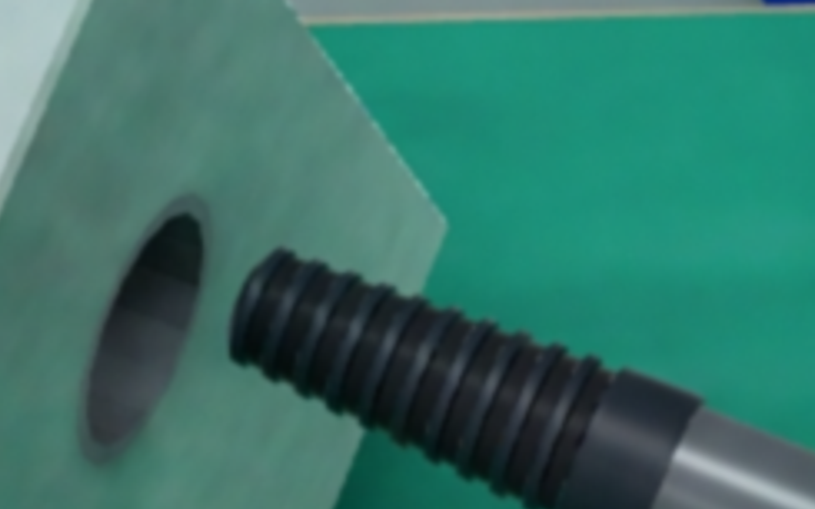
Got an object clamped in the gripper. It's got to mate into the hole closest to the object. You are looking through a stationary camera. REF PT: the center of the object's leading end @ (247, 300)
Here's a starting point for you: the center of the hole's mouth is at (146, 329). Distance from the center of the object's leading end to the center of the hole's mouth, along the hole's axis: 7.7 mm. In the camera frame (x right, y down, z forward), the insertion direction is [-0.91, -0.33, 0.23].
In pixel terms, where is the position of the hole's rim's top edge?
(191, 212)
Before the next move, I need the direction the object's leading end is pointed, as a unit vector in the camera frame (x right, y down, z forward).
[-0.91, -0.38, 0.18]
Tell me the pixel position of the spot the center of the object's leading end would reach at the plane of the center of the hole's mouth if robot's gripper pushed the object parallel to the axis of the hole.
(145, 262)
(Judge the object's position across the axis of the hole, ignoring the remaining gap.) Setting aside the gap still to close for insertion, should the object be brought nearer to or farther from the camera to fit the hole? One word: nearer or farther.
farther
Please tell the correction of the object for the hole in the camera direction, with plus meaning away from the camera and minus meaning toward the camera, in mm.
+5.3 mm
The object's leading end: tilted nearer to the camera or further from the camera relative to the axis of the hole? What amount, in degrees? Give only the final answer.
nearer, 3°
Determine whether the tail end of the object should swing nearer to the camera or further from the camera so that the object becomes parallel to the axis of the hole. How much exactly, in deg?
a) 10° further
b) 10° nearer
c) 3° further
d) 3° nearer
d
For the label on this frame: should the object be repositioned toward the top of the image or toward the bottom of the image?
Bottom
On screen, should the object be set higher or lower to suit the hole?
lower
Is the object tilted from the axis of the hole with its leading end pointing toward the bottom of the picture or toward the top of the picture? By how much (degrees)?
up, 2°
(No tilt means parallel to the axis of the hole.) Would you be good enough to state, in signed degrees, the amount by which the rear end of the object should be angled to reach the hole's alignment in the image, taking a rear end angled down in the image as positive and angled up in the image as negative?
-2°
